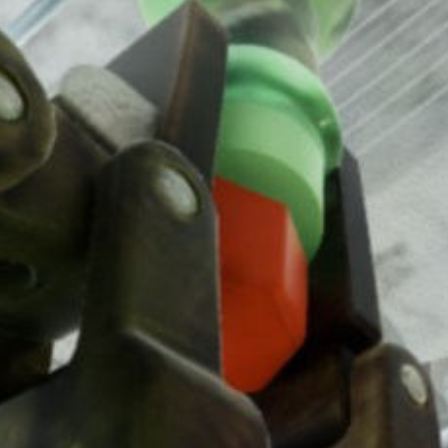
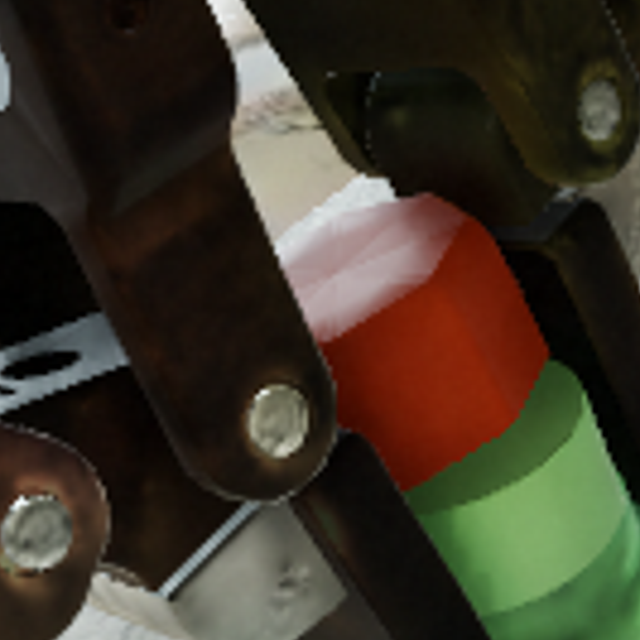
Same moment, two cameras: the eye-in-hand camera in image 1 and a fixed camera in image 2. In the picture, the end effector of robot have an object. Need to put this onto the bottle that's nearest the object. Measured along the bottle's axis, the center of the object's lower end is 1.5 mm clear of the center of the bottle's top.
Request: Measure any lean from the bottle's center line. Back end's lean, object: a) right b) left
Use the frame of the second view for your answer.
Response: b
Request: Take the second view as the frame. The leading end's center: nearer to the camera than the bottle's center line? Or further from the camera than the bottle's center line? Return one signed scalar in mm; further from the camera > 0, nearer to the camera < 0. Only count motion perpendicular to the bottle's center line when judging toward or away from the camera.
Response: 3
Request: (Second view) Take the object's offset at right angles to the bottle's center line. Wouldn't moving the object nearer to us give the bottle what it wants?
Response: Yes
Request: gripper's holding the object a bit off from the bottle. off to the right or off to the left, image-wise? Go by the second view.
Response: to the left
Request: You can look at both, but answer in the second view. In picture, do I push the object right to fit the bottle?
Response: Yes
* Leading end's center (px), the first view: x=204, y=255
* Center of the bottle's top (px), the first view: x=231, y=228
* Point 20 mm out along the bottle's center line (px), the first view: x=221, y=345
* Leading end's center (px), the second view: x=407, y=407
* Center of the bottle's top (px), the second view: x=452, y=429
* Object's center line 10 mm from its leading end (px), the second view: x=353, y=309
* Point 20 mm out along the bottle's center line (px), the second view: x=368, y=216
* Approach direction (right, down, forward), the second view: [0.33, 0.76, 0.56]
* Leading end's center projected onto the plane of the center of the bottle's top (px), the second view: x=413, y=421
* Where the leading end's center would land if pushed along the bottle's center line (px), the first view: x=205, y=248
